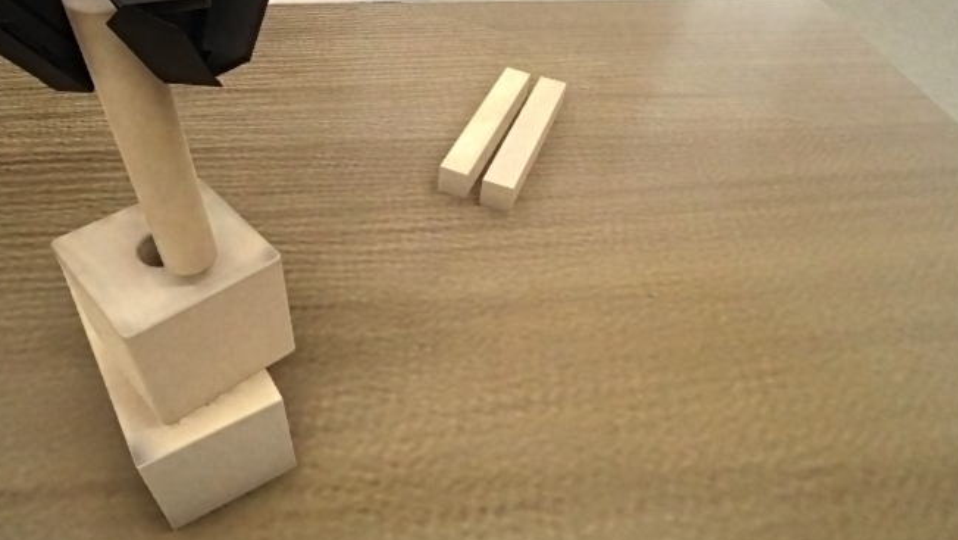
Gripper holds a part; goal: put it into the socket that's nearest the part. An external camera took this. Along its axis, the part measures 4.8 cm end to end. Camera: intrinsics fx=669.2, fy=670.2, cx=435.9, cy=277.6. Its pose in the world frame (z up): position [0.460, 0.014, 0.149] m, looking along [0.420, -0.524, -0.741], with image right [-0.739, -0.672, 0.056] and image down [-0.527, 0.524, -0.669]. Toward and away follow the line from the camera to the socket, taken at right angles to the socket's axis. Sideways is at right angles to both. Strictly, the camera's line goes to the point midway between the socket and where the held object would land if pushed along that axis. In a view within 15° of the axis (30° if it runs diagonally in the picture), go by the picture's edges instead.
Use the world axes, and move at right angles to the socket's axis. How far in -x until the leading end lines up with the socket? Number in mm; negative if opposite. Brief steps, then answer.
Move right ≈ -3.7 mm, along [-0.36, -0.93, 0.00]
Move away from the camera ≈ 6.8 mm, along [0.93, -0.36, 0.00]
x: -3.7 × -0.36 + 6.8 × 0.93 = 7.7 mm
So: -7.7
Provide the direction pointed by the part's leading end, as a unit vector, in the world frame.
[0.01, -0.02, -1.00]
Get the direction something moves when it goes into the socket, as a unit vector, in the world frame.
[0.00, 0.00, -1.00]
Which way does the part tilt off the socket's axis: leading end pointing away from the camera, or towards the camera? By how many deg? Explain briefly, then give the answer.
If it were straight, the part would be seen about 46° from end-on
It's seen about 45° from end-on
Its top leans 46 - 45 = 1° towards the camera, so its leading end points away from the camera
So: away, 1°
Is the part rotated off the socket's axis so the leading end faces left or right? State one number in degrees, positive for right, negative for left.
+1
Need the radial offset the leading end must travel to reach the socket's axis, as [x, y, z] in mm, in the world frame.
[7.7, 1.0, 0.0]
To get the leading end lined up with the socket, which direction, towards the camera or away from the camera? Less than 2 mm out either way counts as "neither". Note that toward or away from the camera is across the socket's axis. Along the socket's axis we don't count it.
away
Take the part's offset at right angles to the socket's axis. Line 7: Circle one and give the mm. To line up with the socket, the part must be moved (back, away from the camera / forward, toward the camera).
Back, away from the camera, 6.8 mm
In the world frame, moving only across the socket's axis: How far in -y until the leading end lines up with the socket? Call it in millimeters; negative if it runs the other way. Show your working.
Move right ≈ -3.7 mm, along [-0.36, -0.93, 0.00]
Move away from the camera ≈ 6.8 mm, along [0.93, -0.36, 0.00]
y: -3.7 × -0.93 + 6.8 × -0.36 = 1.0 mm
So: -1.0
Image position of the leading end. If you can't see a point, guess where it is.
(191, 257)
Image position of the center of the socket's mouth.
(164, 246)
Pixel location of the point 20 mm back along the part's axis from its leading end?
(161, 167)
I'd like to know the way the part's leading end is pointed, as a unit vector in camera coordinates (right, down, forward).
[-0.05, 0.66, 0.75]
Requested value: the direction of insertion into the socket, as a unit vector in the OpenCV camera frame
[-0.06, 0.67, 0.74]
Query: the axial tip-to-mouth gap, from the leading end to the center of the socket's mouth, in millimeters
2.2 mm
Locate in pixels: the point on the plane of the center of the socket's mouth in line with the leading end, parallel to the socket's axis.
(193, 265)
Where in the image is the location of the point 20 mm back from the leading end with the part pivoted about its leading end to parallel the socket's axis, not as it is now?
(162, 166)
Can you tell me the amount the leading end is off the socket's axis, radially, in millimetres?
7.7 mm
